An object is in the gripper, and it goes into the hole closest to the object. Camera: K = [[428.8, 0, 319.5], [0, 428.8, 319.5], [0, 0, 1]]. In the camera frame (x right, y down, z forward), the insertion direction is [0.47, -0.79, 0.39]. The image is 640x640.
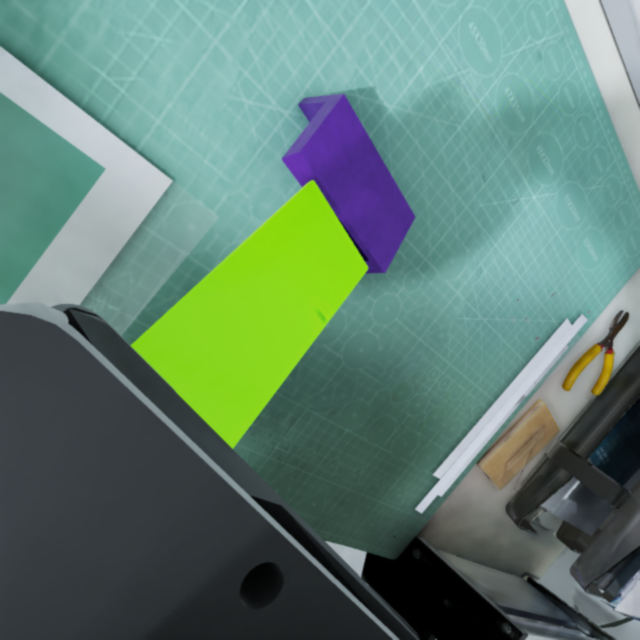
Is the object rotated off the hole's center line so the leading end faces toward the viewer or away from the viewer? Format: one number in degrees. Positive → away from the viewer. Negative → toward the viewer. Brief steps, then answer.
If it were straight, the object would be seen about 55° from end-on
It's seen about 45° from end-on
Its back end leans 55 - 45 = 10° toward the viewer, so its leading end points away from the viewer
Answer: 10
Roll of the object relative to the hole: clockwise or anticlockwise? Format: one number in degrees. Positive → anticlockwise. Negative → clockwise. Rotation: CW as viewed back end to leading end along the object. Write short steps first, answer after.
Across its leading end, its midline runs from (312, 180) to (366, 267)
Matched to the hole, that would run from (316, 178) to (362, 268)
So it's rolled about 6° anticlockwise
Answer: 6
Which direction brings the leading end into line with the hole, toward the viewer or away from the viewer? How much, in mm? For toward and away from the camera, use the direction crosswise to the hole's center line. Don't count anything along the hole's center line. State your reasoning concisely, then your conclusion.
Leading end at (340, 226), hole at (342, 227)
Gap along the axis ≈ 11.6 mm
Pushed straight in, it lands at (351, 209)
Its miss has a component of 20.0 px toward the viewer
Scale that way ≈ 1.23 px/mm
Offset = 20.0 / 1.23 = 16.3 mm
Answer: 16.3 mm away
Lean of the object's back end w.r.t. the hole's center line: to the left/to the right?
left
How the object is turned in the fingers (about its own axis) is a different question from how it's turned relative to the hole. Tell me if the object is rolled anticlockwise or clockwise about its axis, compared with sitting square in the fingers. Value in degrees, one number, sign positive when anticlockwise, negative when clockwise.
-1
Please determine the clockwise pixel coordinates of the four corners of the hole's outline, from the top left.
(312, 189), (317, 188), (369, 260), (364, 261)
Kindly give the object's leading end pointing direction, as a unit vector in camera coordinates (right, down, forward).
[0.51, -0.66, 0.55]
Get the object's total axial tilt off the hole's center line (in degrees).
12
